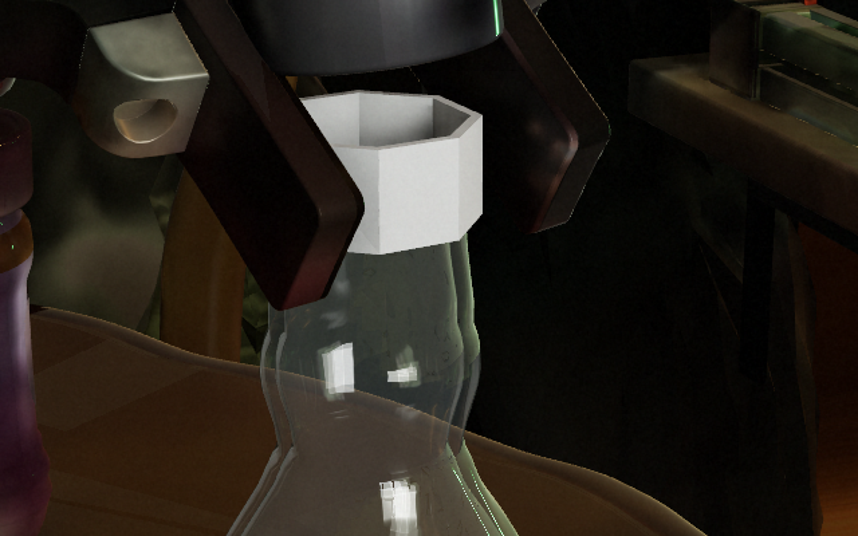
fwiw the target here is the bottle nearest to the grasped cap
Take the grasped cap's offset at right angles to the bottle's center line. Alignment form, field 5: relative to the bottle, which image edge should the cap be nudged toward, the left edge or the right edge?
Left edge
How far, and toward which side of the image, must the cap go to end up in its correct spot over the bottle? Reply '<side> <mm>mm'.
left 0.7mm
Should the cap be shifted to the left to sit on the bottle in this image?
Yes
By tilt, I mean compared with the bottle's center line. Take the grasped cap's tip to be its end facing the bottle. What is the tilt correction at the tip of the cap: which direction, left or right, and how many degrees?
Left, 6°
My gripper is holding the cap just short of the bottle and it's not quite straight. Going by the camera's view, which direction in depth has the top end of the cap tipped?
Away from the camera
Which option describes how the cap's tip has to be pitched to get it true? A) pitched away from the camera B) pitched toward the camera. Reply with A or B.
A
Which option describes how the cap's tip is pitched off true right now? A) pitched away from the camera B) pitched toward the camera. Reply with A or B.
B
